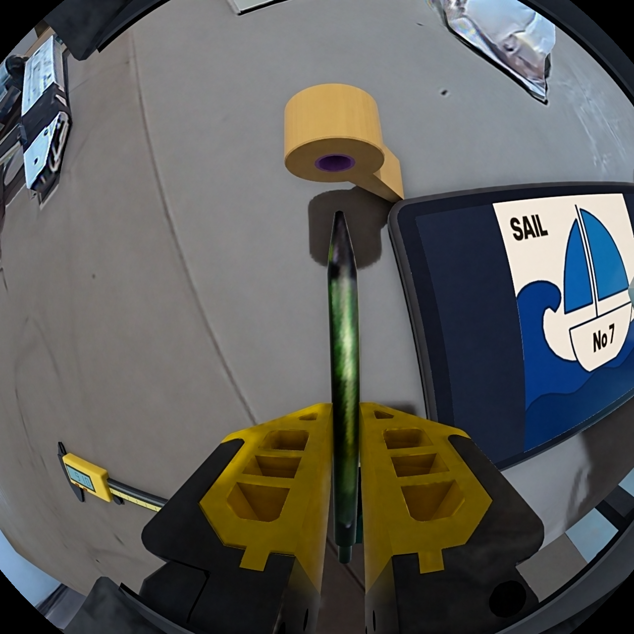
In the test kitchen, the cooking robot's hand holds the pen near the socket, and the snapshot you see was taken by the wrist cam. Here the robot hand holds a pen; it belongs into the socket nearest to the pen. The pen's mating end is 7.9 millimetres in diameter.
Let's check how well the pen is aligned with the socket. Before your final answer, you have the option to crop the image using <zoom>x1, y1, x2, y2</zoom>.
<zoom>250, 80, 490, 320</zoom>
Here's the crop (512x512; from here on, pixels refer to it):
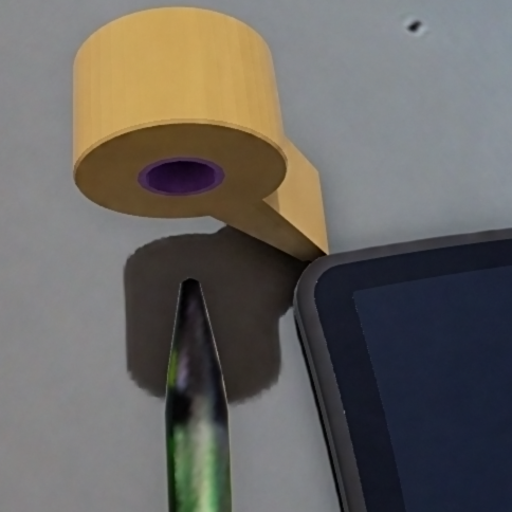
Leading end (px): (189,276)
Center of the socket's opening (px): (181,177)
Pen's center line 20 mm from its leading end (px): (196,405)
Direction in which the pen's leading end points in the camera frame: [-0.04, -1.00, -0.06]
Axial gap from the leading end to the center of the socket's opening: 19.0 mm
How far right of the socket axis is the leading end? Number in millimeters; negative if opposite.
+0.4
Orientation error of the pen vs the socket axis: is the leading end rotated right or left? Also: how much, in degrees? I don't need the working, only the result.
0 degrees
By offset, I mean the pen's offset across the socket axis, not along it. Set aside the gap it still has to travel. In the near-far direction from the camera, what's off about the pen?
It's too near the camera.
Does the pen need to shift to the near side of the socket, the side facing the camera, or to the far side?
far
